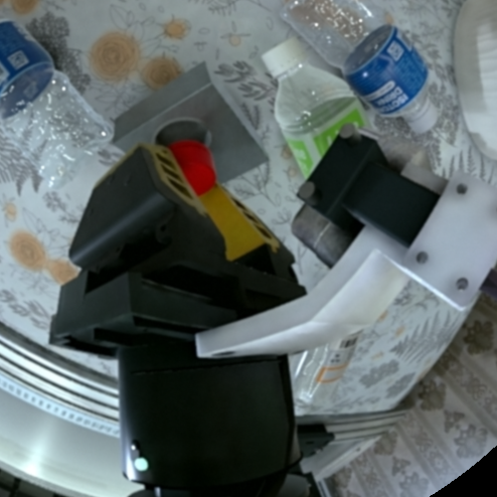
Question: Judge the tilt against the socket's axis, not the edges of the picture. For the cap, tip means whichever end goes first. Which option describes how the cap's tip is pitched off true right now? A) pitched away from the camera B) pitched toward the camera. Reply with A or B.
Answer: A
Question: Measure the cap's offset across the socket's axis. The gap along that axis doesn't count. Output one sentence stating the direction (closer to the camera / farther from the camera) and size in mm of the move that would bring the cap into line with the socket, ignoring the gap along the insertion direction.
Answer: Move it 6.2 mm closer to the camera.
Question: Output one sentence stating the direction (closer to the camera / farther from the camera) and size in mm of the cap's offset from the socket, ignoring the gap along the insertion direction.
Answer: The cap is 6.2 mm farther from the camera.
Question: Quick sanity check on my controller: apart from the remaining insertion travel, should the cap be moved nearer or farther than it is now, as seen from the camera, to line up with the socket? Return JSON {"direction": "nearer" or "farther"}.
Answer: {"direction": "nearer"}
